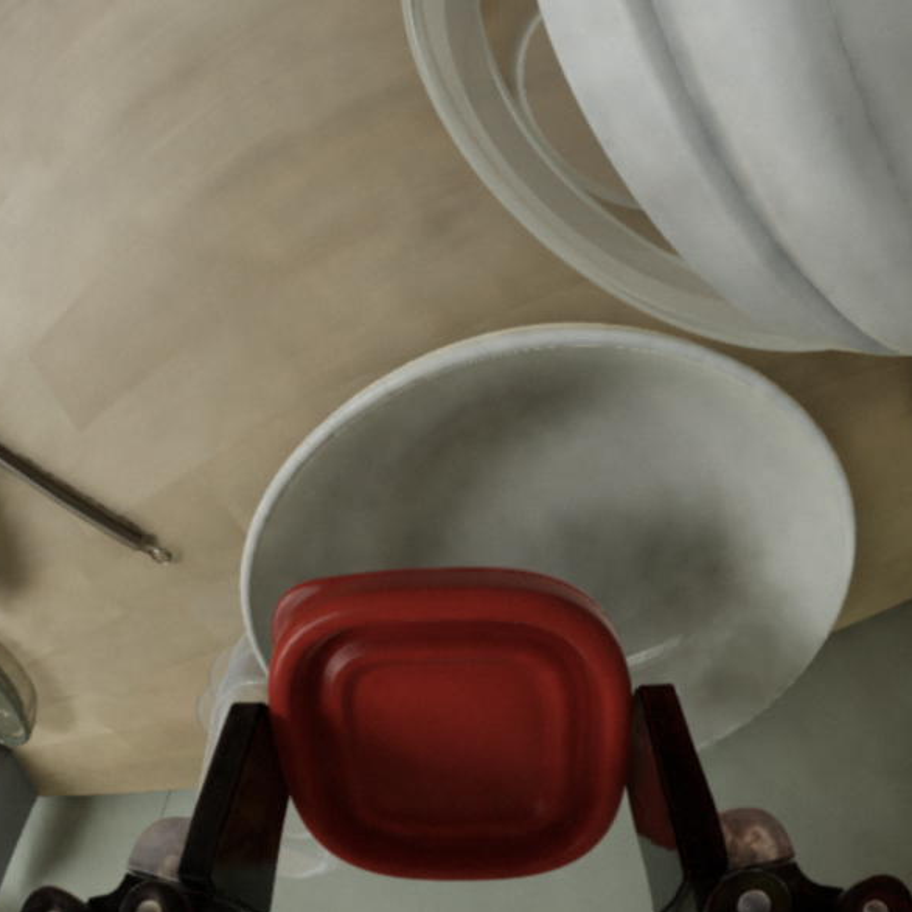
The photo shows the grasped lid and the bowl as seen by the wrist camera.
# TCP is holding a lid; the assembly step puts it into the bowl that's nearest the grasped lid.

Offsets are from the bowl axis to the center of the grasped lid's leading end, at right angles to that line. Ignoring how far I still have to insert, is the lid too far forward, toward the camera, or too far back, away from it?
It's too far forward.
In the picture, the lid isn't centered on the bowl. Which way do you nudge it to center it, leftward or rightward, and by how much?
Rightward, 25 mm
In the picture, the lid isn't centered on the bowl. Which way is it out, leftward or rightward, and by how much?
Leftward, 25 mm
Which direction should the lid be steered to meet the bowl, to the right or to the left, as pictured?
It should be steered to the right.
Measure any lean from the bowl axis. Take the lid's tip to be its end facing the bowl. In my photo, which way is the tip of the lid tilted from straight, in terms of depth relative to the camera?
Away from the camera
